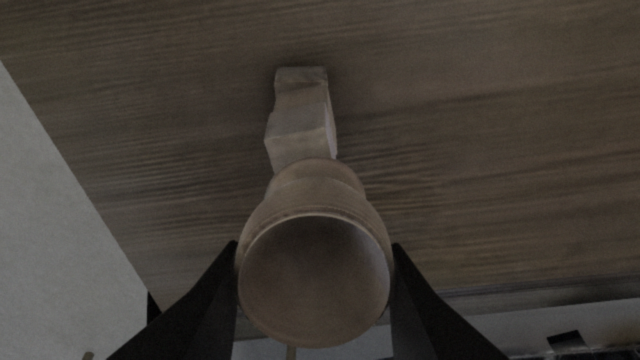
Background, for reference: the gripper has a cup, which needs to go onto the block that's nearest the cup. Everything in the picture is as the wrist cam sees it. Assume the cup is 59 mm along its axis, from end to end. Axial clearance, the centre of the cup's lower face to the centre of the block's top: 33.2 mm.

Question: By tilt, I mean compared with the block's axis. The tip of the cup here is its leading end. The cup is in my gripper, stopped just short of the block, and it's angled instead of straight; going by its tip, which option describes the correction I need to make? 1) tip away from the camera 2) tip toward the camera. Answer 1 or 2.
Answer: 2
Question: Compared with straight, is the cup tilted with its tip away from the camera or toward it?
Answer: It's tilted with its tip away from the camera.
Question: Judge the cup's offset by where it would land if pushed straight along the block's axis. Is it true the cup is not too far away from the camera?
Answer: Yes
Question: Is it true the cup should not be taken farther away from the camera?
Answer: No
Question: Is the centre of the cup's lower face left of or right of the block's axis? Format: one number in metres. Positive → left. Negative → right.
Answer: -0.007
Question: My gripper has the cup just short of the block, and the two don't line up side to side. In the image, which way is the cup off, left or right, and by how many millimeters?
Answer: Right, 7 mm
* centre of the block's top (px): [301, 161]
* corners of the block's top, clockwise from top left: [262, 139], [325, 127], [338, 181], [279, 191]
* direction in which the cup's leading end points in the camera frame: [0.00, -0.35, 0.94]
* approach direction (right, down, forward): [0.01, -0.56, 0.83]
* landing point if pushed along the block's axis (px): [316, 160]
